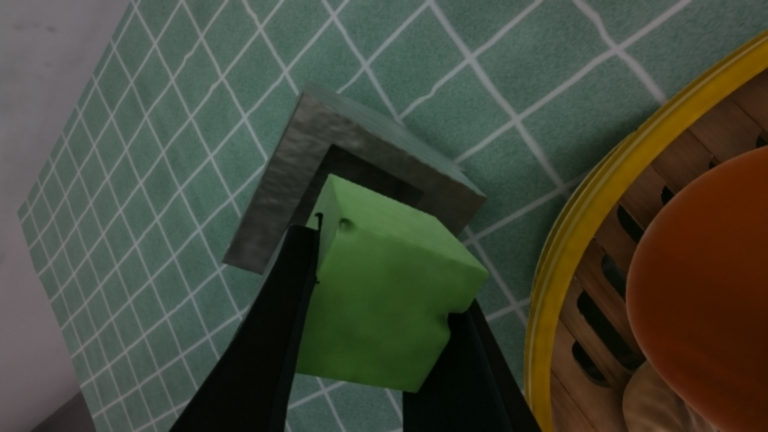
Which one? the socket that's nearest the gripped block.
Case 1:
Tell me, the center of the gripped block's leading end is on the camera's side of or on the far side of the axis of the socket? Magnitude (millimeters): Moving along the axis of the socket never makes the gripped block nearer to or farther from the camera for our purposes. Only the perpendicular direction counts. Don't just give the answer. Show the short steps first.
Leading end at (360, 248), socket at (354, 213)
Gap along the axis ≈ 23.6 mm
Pushed straight in, it lands at (352, 209)
Its miss has a component of 4.2 px towards the camera
Scale that way ≈ 2.47 px/mm
Offset = 4.2 / 2.47 = 1.7 mm
So: Camera's side, 1.7 mm

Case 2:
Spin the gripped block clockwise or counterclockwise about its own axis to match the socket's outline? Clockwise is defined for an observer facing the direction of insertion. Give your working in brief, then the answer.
Across its leading end, its midline runs from (303, 229) to (410, 265)
Matched to the socket, that would run from (305, 226) to (408, 268)
So it's rolled about 4° counterclockwise
So: Clockwise

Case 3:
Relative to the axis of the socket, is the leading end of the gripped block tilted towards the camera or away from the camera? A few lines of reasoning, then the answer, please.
If it were straight, the gripped block would be seen about 36° from end-on
It's seen about 29° from end-on
Its tail end leans 36 - 29 = 7° towards the camera, so its leading end points away from the camera
So: Away

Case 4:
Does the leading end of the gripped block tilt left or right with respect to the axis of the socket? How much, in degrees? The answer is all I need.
Left, 5 degrees

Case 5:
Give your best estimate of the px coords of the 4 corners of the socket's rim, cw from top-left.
(331, 142), (426, 192), (372, 268), (281, 234)

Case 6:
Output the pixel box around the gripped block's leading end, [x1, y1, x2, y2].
[280, 171, 436, 309]

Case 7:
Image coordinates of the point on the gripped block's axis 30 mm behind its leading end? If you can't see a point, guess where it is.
(386, 316)

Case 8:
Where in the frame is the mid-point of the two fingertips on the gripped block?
(372, 269)

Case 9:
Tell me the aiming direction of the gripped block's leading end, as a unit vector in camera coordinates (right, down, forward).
[-0.24, -0.37, 0.90]

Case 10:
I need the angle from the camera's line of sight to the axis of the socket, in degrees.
30 degrees
